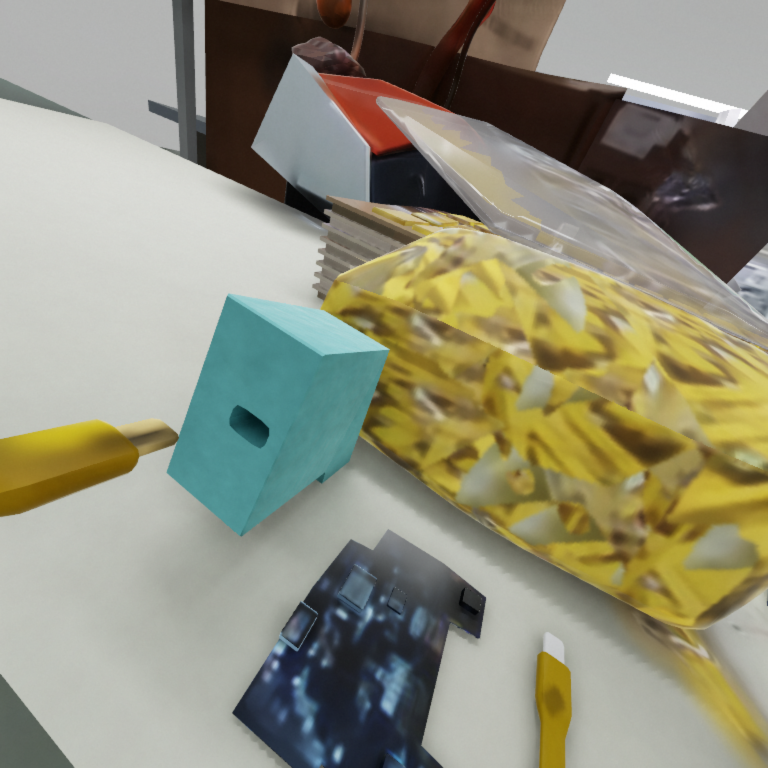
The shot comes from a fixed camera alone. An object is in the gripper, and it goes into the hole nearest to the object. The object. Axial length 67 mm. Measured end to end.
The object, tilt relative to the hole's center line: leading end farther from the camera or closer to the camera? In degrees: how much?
Closer, 1.3°

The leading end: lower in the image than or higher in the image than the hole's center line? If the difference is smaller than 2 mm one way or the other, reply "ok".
Higher

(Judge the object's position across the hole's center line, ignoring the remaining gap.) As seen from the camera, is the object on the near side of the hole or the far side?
near
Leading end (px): [167, 430]
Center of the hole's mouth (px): [248, 426]
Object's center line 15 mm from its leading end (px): [44, 465]
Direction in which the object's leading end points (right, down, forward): [0.35, -0.15, 0.93]
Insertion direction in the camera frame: [0.33, -0.13, 0.94]
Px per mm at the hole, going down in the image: 4.2
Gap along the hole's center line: 22.6 mm
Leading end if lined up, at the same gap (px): [152, 460]
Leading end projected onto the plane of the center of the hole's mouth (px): [262, 404]
